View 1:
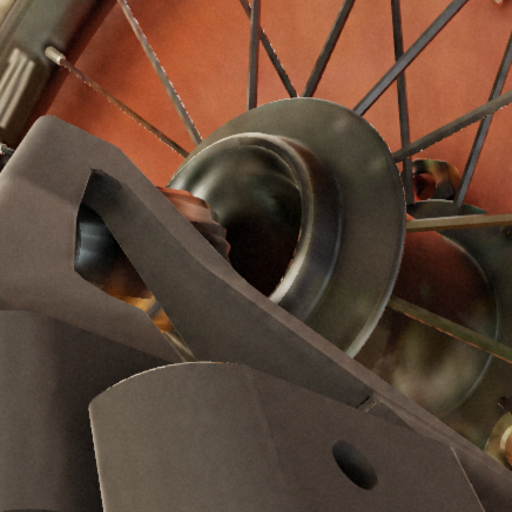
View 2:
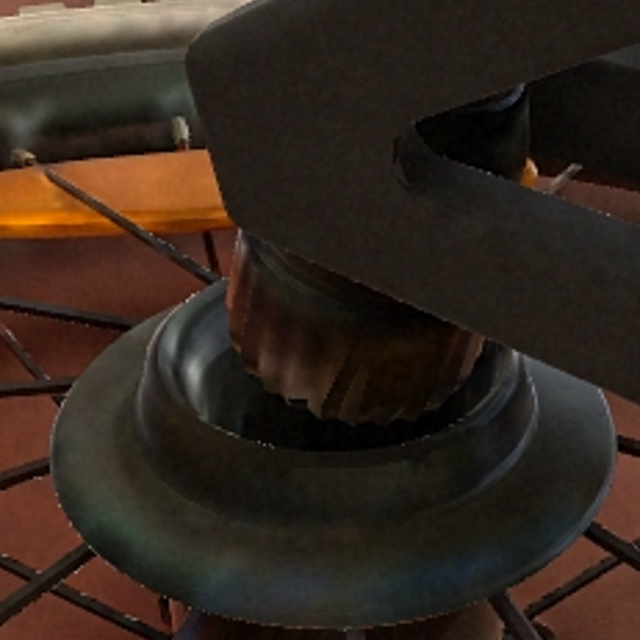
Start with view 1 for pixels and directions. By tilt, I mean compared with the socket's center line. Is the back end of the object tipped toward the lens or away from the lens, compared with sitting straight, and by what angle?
Toward the lens, 7°
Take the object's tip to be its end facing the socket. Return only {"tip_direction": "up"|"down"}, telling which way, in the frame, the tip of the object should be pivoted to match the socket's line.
{"tip_direction": "down"}
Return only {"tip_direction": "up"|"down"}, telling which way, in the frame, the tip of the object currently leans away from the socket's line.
{"tip_direction": "up"}
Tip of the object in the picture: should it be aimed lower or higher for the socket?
lower
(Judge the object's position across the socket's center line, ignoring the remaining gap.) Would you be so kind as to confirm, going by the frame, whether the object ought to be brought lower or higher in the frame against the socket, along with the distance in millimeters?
Higher, 7 mm
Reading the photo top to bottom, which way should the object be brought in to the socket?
Toward the top
